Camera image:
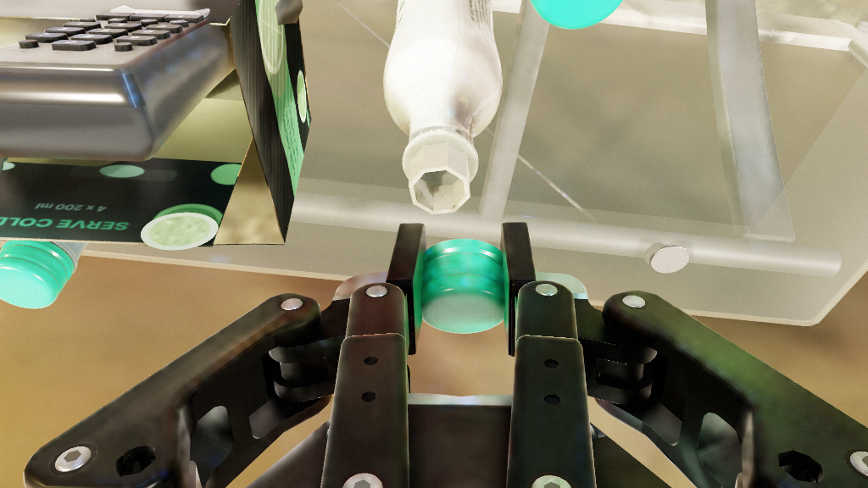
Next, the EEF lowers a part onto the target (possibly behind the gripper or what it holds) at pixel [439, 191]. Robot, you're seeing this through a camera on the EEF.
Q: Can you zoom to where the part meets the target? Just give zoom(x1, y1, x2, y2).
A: zoom(370, 150, 620, 400)
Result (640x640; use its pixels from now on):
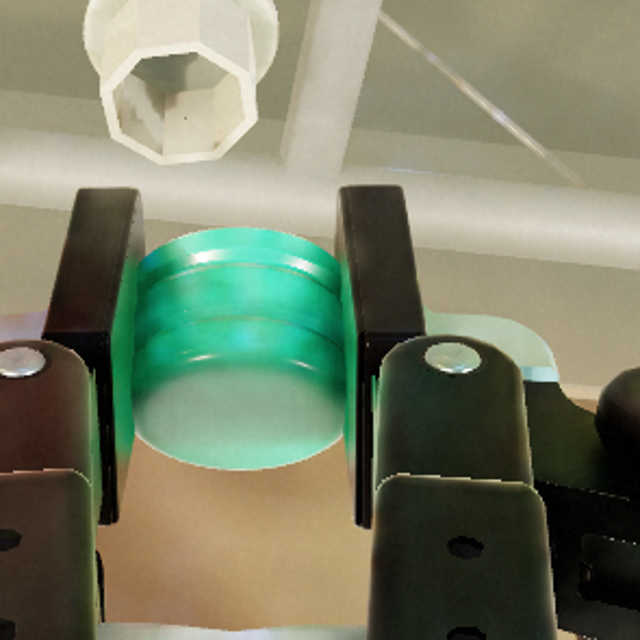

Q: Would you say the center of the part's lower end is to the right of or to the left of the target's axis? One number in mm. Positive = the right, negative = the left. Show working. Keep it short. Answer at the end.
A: Leading end at (238, 292), target at (178, 105)
Gap along the axis ≈ 30.1 mm
Pushed straight on, it lands at (236, 123)
Its miss has a component of 58.0 px to the right
Scale that way ≈ 7.84 px/mm
Offset = 58.0 / 7.84 = 7.4 mm
So: 7.4

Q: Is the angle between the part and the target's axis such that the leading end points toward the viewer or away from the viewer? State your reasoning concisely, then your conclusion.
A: If it were straight, the part would be seen about 46° from end-on
It's seen about 55° from end-on
Its rear end leans 55 - 46 = 9° away from the viewer, so its leading end points toward the viewer
So: toward

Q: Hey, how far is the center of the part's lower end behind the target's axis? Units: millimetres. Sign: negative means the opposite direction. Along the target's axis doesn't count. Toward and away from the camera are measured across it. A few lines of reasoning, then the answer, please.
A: Leading end at (238, 292), target at (178, 105)
Gap along the axis ≈ 30.1 mm
Pushed straight on, it lands at (236, 123)
Its miss has a component of 17.9 px away from the viewer
Scale that way ≈ 6.11 px/mm
Offset = 17.9 / 6.11 = 2.9 mm
So: 2.9
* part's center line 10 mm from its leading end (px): (239, 367)
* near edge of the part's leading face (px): (241, 224)
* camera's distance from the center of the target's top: 18.9 cm
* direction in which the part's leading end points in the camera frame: [0.03, -0.80, 0.60]
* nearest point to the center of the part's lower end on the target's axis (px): (173, 273)
